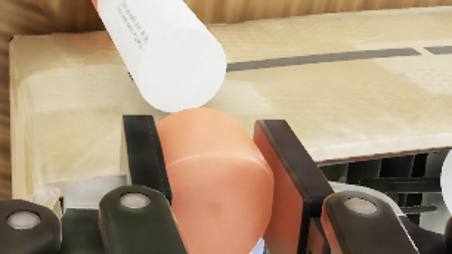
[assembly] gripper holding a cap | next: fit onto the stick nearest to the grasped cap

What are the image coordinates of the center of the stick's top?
[182, 71]
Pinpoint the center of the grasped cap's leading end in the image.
[197, 163]
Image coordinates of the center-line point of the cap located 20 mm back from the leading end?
[210, 200]
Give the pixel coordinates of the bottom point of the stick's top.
[180, 113]
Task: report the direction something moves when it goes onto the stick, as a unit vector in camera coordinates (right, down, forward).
[-0.18, -0.38, 0.91]
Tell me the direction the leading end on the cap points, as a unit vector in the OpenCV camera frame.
[-0.01, -0.23, 0.97]
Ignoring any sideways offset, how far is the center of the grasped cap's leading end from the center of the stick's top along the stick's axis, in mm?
39.3 mm
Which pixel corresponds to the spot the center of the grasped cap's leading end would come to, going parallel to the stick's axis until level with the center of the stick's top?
[155, 90]
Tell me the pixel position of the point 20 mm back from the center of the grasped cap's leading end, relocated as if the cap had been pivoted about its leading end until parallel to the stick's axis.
[226, 212]
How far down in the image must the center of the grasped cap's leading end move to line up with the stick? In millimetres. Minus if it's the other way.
-5.3
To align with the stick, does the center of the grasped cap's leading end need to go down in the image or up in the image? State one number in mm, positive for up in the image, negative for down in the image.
5.3
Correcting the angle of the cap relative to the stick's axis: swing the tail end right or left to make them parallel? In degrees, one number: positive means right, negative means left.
10
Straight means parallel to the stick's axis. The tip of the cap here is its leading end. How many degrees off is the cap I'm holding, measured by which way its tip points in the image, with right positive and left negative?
10°
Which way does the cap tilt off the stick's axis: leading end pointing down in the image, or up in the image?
down
